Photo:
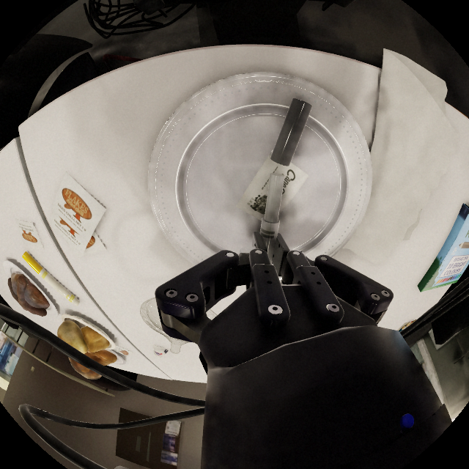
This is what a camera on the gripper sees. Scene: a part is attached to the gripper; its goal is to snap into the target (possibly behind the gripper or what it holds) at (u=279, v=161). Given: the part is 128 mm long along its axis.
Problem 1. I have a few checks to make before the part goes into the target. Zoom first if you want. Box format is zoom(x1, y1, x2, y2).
zoom(230, 140, 330, 240)
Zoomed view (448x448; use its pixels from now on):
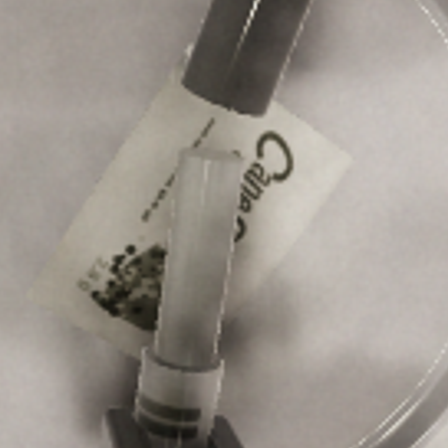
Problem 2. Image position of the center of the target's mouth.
(223,97)
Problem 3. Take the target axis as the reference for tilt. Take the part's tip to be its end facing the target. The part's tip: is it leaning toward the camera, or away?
away
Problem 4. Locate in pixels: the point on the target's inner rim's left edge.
(181,80)
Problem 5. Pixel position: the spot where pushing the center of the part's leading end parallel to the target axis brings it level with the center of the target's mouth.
(234,99)
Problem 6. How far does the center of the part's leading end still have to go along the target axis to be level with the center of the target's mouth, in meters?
0.0100 m
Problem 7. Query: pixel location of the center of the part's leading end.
(212,154)
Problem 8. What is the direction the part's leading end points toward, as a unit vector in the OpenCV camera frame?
[0.06, -0.88, -0.48]
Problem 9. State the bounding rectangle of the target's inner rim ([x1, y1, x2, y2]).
[181, 79, 264, 116]
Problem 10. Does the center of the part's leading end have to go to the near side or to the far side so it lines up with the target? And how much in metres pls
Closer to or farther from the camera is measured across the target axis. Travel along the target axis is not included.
Can't tell exactly from this view: probably between 0.0100 m to the near side and 0.0010 m to the far side. A closer look or another angle would help.
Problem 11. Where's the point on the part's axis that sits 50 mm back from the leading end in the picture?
(172,424)
